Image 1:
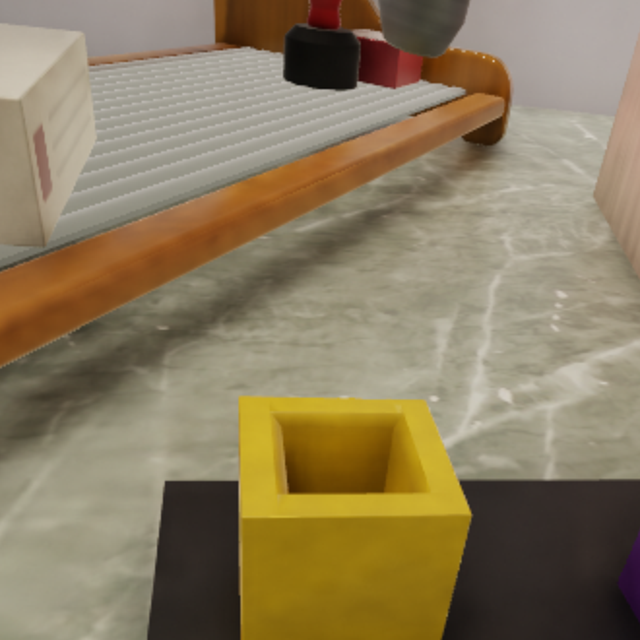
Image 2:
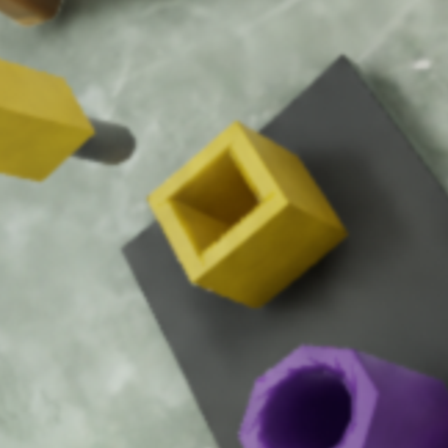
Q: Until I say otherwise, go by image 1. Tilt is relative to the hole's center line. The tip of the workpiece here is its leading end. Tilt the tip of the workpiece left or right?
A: Right

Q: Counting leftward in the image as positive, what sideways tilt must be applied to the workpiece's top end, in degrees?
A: 7°

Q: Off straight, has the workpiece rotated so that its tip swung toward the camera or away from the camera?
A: Away from the camera

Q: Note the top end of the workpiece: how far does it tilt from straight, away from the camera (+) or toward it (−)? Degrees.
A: -6°

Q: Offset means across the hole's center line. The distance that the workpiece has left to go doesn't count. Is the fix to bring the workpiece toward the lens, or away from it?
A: Toward the lens, 3.3 mm.

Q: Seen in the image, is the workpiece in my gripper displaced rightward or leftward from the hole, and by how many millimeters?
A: Rightward, 2.3 mm

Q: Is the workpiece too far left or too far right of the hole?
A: right
